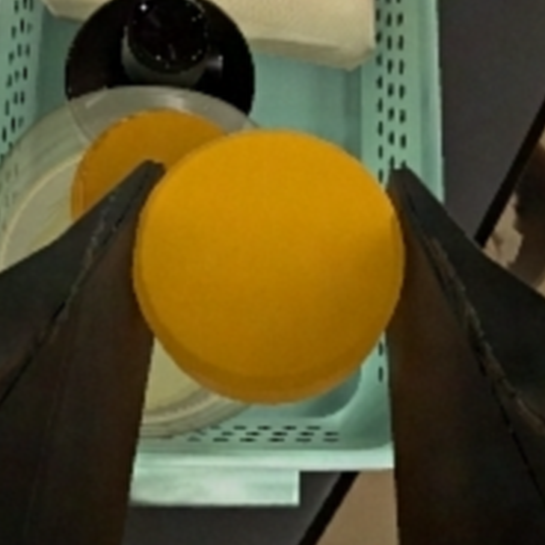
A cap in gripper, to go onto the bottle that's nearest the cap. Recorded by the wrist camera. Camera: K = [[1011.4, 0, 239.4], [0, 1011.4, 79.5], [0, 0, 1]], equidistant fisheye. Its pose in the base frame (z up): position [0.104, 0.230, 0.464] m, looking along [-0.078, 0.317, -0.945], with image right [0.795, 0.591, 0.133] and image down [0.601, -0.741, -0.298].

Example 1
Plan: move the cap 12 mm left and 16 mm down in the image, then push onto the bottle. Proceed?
No. That move goes the wrong way. Tilt the cap's rear end 10 deg right and 8 deg down in the image, pivoting on its bottom. Move the cap 12 mm left and 16 mm up in the image. Then push it straight on.
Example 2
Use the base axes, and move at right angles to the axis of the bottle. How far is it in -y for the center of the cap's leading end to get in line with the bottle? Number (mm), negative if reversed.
-6
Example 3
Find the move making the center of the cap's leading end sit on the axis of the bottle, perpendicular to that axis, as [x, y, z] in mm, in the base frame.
[-19.5, 6.0, 0.0]
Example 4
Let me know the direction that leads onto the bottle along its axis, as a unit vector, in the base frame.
[0.00, 0.00, -1.00]
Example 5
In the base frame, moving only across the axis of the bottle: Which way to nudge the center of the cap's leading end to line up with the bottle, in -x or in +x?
-x
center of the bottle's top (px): (168, 193)
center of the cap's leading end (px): (269, 283)
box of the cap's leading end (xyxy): [146, 167, 392, 405]
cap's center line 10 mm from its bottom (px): (268, 263)
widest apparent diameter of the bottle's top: 174 px
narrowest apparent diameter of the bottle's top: 167 px
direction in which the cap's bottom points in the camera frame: [0.04, 0.43, 0.90]
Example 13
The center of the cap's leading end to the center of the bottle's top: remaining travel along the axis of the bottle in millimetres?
Can't tell exactly from nearly end-on: probably 11 to 28 mm. A side view would settle it.
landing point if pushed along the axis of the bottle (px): (244, 298)
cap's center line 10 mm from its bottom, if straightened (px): (282, 274)
